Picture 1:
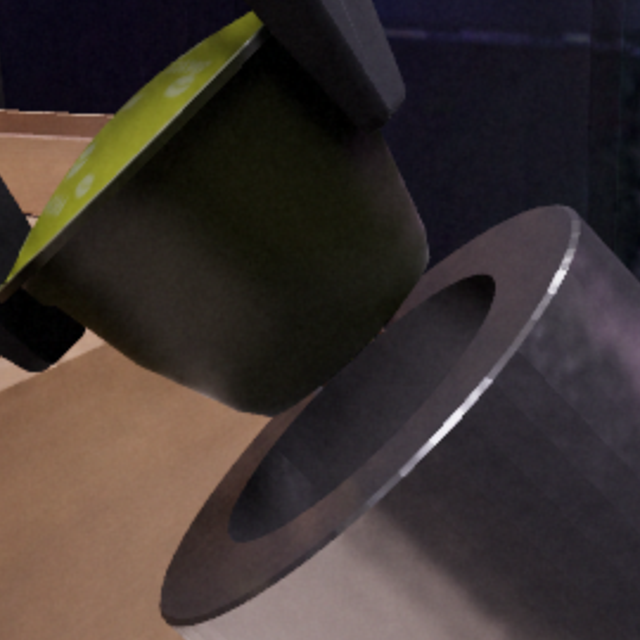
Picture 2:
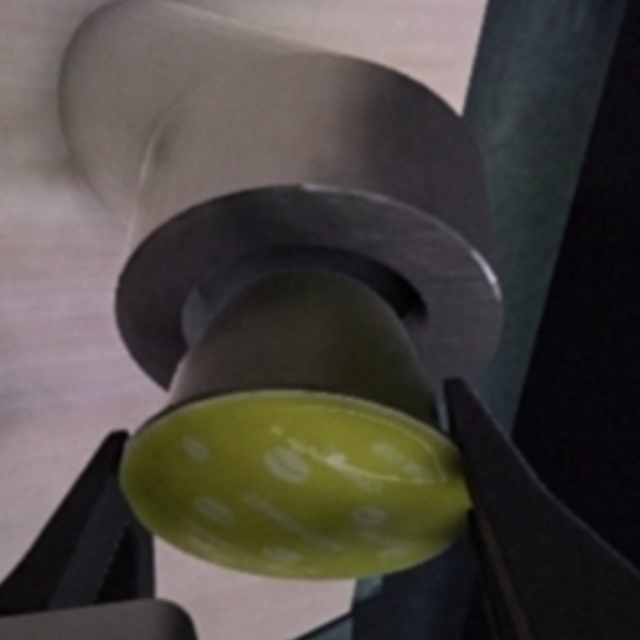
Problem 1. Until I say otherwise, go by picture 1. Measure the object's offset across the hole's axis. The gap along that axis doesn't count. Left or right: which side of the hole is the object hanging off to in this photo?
right
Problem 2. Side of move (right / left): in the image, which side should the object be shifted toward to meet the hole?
Left
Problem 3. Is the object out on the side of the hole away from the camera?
Yes
